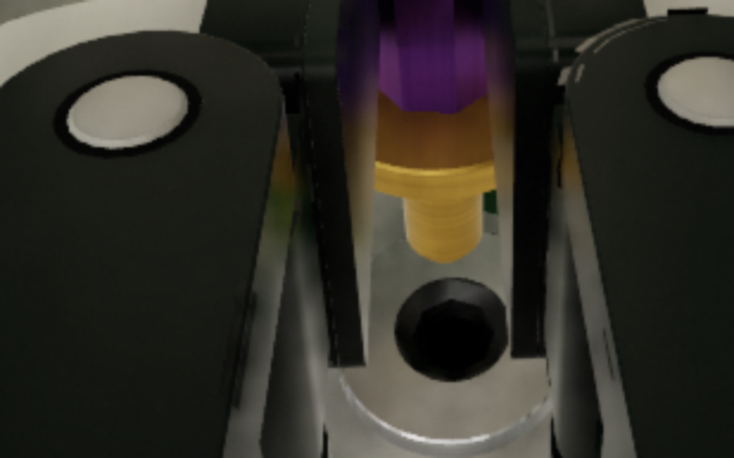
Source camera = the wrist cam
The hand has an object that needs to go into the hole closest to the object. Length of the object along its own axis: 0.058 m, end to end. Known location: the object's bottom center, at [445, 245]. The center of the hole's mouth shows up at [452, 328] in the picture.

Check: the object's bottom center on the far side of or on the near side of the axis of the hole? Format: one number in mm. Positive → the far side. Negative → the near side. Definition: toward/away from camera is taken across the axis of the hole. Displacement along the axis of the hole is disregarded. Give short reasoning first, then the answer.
Bottom at [445, 245], hole at [452, 328]
Gap along the axis ≈ 8.2 mm
Pushed straight in, it lands at [449, 284]
Its miss has a component of 43.9 px to the far side
Scale that way ≈ 8.06 px/mm
Offset = 43.9 / 8.06 = 5.4 mm
=> +5.4
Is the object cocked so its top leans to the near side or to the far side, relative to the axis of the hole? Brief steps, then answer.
If it were straight, the object would be seen about 32° from end-on
It's seen about 34° from end-on
Its top leans 34 - 32 = 2° to the far side, so its bottom points to the near side
=> Far side
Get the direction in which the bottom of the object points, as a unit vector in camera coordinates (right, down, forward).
[0.00, 0.65, 0.76]
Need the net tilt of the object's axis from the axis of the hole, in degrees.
3 degrees
